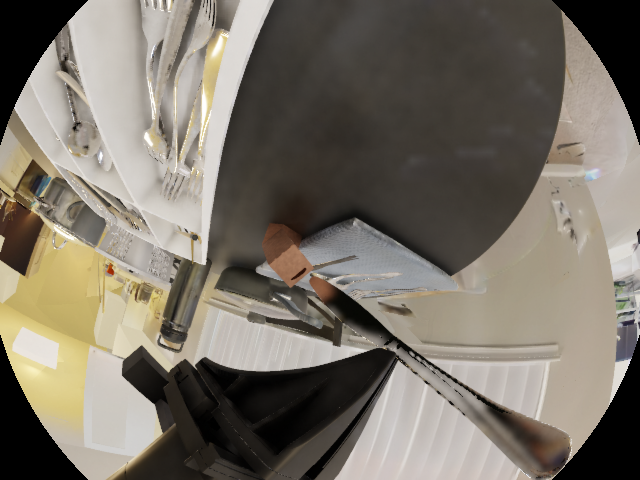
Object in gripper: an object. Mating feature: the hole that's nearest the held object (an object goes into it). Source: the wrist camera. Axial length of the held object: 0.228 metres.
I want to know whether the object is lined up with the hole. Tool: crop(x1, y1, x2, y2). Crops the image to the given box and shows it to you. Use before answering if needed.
crop(260, 230, 360, 330)
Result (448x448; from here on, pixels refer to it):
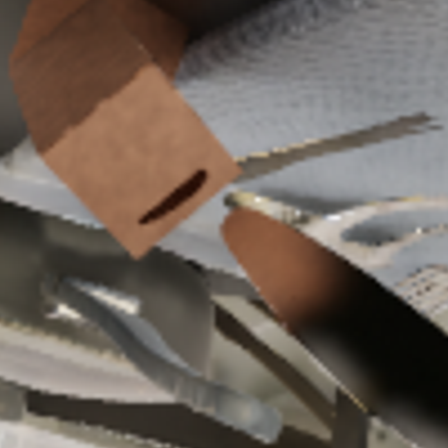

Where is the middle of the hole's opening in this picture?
[174, 200]

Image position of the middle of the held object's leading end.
[228, 215]

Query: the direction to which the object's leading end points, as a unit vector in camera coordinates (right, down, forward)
[-0.43, -0.20, 0.88]

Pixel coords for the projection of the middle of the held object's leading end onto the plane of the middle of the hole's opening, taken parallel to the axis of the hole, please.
[217, 199]

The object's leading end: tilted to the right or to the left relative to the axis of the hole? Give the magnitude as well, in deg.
6° left

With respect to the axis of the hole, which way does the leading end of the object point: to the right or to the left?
left

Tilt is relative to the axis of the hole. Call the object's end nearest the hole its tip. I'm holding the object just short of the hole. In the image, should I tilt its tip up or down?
Up

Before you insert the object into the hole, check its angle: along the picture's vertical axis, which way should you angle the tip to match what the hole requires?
Up

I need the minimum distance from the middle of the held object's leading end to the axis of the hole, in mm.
10
